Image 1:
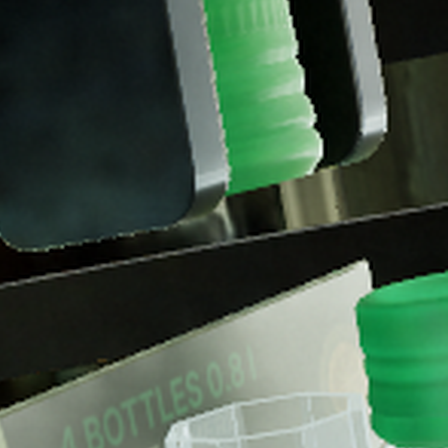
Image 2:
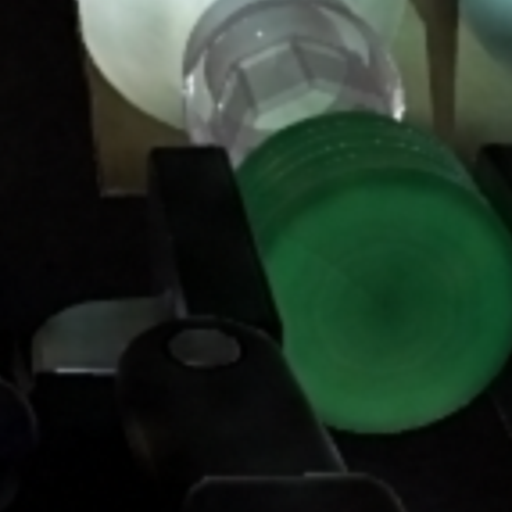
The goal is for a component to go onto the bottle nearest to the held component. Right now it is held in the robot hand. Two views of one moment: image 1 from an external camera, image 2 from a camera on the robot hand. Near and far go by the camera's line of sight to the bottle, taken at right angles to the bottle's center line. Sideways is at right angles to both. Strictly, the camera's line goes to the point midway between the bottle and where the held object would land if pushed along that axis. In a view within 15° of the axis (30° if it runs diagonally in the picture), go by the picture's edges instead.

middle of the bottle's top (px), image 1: [265, 416]
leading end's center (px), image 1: [196, 201]
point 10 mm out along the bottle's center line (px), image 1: [247, 314]
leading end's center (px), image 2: [341, 230]
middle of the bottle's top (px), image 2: [318, 165]
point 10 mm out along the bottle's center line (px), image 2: [335, 204]
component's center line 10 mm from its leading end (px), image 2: [364, 272]
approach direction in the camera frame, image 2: [0.04, -0.32, 0.95]
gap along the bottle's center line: 21.3 mm
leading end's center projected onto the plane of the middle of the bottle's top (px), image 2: [305, 143]
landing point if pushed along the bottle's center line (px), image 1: [235, 421]

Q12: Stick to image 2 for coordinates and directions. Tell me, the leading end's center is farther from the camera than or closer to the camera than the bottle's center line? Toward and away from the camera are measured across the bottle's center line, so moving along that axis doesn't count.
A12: closer

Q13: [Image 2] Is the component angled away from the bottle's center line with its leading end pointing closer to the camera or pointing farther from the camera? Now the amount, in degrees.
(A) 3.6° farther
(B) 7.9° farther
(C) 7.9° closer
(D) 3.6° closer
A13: A

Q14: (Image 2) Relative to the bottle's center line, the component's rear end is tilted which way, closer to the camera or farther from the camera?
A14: closer

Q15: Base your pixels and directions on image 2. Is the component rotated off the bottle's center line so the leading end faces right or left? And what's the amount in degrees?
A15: 2.3° left

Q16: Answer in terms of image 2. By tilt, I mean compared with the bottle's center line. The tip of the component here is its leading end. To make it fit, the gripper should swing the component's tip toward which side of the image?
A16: Right

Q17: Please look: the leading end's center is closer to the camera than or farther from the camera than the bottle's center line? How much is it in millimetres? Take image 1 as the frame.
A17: 0.0 mm
